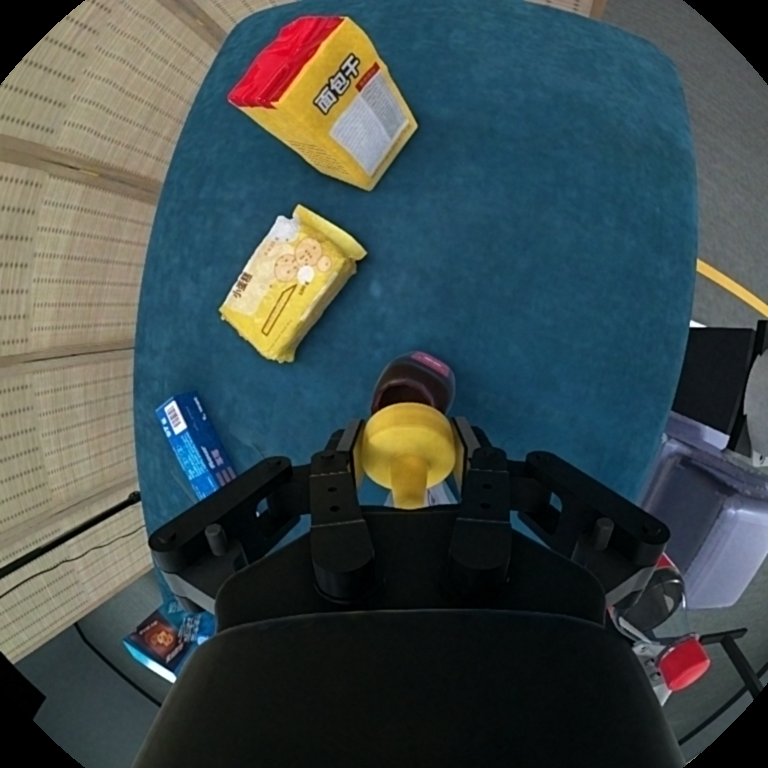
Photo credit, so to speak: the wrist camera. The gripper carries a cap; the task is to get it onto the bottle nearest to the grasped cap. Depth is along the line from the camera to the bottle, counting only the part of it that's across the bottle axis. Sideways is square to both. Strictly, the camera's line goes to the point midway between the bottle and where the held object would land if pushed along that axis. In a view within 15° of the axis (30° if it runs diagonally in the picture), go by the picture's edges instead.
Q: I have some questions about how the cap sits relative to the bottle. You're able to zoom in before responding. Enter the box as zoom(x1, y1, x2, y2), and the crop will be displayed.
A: zoom(350, 370, 560, 580)
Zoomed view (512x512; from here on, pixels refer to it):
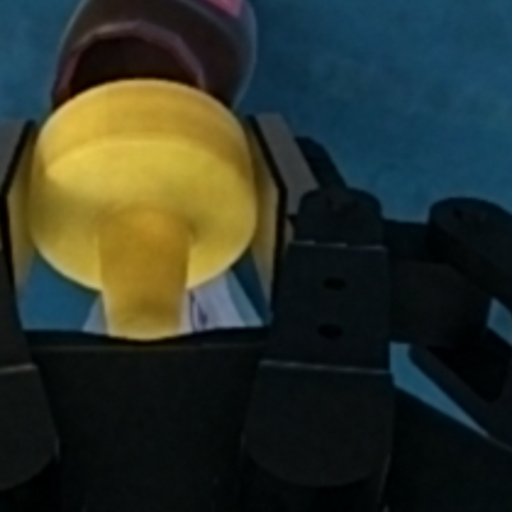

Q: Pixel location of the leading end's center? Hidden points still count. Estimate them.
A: [141, 165]

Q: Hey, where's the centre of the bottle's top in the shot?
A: [125, 105]

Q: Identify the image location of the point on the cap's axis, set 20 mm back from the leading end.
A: [143, 243]

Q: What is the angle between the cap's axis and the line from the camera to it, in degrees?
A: 42

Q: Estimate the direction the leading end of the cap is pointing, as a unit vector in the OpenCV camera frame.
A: [0.04, -0.55, 0.84]

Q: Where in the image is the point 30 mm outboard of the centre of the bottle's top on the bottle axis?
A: [101, 142]

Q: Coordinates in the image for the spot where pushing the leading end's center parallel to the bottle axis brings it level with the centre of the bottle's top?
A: [160, 123]

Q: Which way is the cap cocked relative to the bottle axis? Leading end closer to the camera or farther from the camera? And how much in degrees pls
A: 18° closer

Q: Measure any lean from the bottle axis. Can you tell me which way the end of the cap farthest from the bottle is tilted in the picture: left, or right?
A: Right

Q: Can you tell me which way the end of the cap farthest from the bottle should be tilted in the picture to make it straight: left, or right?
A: Left
